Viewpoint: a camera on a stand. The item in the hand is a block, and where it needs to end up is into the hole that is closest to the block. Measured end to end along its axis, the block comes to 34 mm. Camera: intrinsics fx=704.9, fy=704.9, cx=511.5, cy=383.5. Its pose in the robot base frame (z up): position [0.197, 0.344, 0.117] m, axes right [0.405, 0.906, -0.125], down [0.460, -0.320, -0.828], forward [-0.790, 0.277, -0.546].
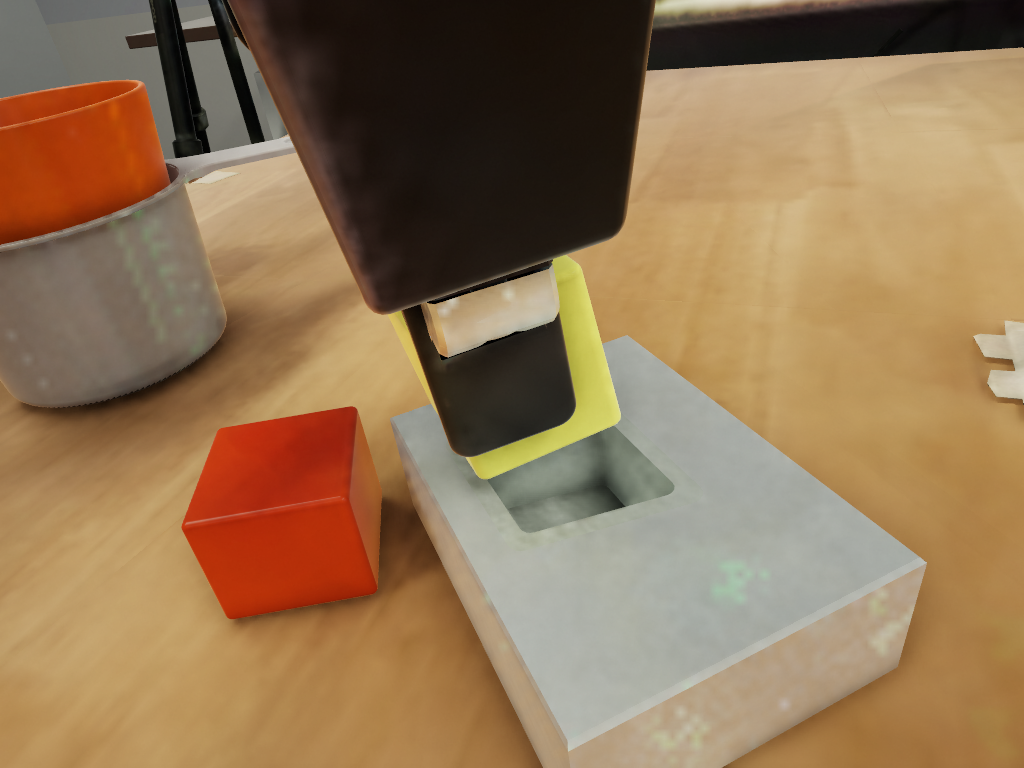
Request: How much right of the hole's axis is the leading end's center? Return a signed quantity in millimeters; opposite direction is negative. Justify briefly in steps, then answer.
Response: Leading end at (521, 413), hole at (564, 466)
Gap along the axis ≈ 9.4 mm
Pushed straight in, it lands at (526, 450)
Its miss has a component of 35.4 px left
Scale that way ≈ 5.01 px/mm
Offset = 35.4 / 5.01 = 7.1 mm
Answer: -7.1
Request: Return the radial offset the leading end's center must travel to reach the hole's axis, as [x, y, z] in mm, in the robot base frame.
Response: [8.6, 4.2, 0.0]
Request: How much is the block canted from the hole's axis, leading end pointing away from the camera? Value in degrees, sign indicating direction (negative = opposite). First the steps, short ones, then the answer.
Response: Leading end at (521, 413)
10 mm back along its center line: (506, 375)
If it were straight, that would be at (515, 370)
The difference has a component of 2.9 px closer to the camera
At about 2.84 px/mm, that's 2.9 / 2.84 = 1.0 mm
Its upper end leans asin(1.0 / 10) = 6° that way, so its leading end points farther from the camera
Answer: 6
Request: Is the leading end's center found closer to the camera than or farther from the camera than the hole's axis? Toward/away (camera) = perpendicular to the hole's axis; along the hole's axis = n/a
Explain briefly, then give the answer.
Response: Leading end at (521, 413), hole at (564, 466)
Gap along the axis ≈ 9.4 mm
Pushed straight in, it lands at (526, 450)
Its miss has a component of 20.6 px farther from the camera
Scale that way ≈ 3.2 px/mm
Offset = 20.6 / 3.2 = 6.4 mm
Answer: farther
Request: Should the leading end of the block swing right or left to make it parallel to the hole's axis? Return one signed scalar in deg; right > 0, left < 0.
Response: -9
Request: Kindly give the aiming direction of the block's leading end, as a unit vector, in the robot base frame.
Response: [-0.03, 0.19, -0.98]
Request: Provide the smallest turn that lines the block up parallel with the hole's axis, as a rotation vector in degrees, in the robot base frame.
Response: [-11, -2, 0]
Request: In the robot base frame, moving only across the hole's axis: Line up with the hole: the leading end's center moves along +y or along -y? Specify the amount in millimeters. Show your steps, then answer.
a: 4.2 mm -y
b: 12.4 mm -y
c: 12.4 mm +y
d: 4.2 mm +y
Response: Move right ≈ 7.1 mm, along [0.37, 0.93, 0.00]
Move farther from the camera ≈ -6.4 mm, along [-0.93, 0.37, 0.00]
y: 7.1 × 0.93 + -6.4 × 0.37 = 4.2 mm
Answer: d
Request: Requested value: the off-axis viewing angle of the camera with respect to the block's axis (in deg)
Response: 50
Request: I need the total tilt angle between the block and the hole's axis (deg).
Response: 11
